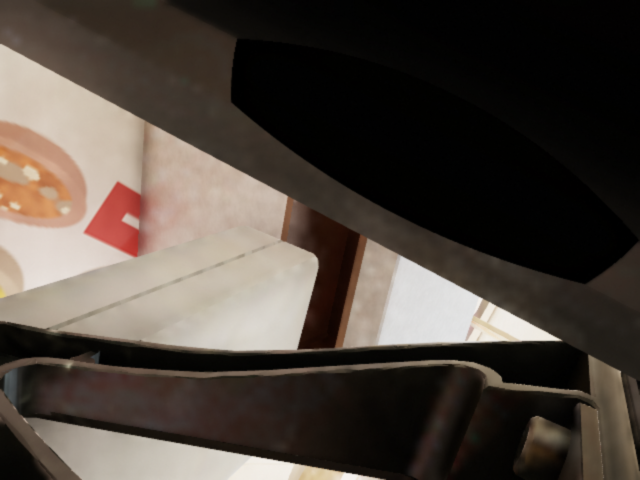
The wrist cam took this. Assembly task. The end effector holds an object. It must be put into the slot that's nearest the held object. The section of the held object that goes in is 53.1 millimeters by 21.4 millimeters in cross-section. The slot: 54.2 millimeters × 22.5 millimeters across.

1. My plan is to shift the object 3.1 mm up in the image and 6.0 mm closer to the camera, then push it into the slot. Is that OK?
No. Swing the object's rear end 6 degrees up in the image and 16 degrees farther from the camera, pivoting on its leading end. Then make that move, and guide it straight in.

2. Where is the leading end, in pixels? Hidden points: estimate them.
(263, 331)

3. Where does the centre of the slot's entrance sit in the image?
(308, 300)

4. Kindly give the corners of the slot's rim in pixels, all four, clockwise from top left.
(295, 188), (362, 222), (321, 407), (265, 363)

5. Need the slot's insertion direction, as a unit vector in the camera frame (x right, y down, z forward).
[0.68, -0.19, 0.71]

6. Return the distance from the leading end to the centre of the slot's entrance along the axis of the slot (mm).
12.5

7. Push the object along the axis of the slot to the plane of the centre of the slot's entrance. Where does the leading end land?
(299, 317)
